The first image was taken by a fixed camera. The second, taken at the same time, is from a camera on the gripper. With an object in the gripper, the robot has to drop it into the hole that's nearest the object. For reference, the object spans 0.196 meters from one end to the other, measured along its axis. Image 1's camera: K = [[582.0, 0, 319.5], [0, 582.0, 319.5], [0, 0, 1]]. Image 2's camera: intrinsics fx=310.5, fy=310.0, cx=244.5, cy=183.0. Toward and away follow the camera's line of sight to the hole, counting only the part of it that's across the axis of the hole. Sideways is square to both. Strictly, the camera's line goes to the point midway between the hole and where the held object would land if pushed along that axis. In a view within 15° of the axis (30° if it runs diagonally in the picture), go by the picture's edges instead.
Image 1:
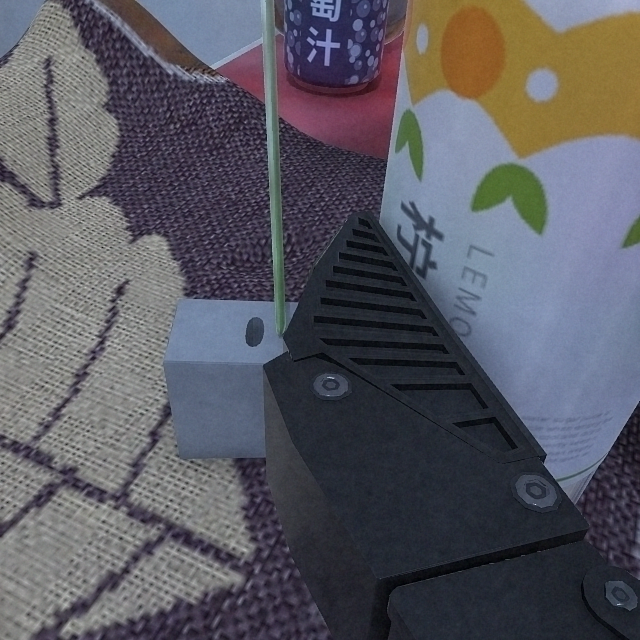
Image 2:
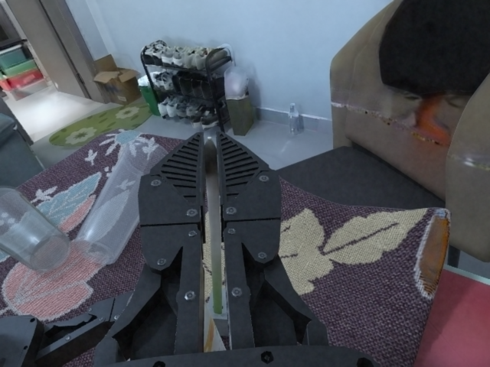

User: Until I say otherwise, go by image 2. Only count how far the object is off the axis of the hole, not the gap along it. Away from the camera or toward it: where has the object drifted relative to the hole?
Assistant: Toward it

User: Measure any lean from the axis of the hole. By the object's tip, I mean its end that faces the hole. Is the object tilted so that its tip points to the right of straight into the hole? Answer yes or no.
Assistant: no

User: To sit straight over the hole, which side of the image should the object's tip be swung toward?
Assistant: Right
